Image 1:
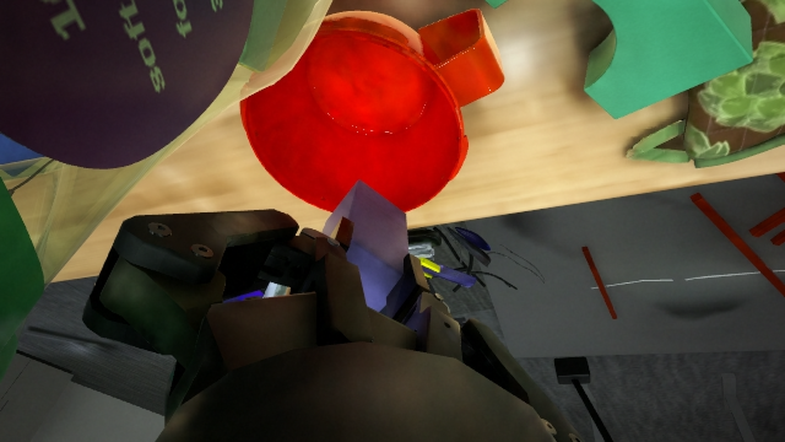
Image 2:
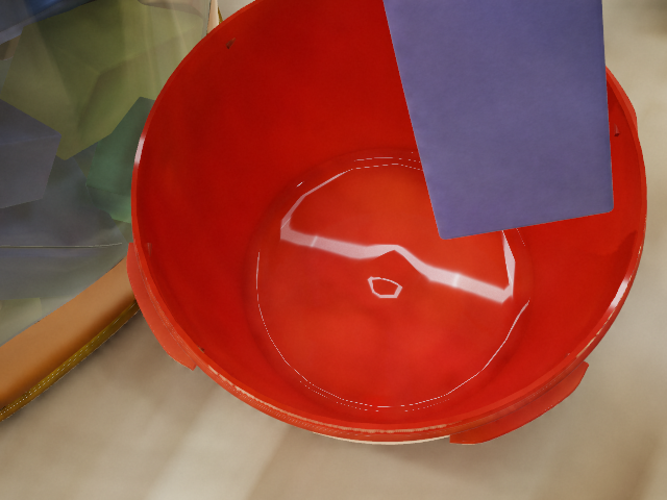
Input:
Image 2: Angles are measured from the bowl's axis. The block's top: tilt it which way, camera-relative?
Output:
Toward the camera.
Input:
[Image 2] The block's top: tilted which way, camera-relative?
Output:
Away from the camera.
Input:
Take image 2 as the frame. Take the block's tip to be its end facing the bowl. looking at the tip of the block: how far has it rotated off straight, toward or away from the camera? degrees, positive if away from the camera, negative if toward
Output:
-19.5°
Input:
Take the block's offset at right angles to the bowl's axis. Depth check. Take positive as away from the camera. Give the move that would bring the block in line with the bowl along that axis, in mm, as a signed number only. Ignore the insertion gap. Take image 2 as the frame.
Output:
+12.0
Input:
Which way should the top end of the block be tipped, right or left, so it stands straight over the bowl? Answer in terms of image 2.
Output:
It should be tipped right.
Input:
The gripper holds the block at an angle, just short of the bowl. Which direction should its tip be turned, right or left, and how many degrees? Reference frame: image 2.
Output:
Left, 13.7 degrees
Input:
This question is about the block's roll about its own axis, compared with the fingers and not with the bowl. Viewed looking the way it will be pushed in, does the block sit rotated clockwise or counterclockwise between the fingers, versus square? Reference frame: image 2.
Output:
clockwise
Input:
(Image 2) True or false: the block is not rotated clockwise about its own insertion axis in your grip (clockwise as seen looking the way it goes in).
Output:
False
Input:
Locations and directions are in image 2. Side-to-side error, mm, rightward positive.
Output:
31.6 mm
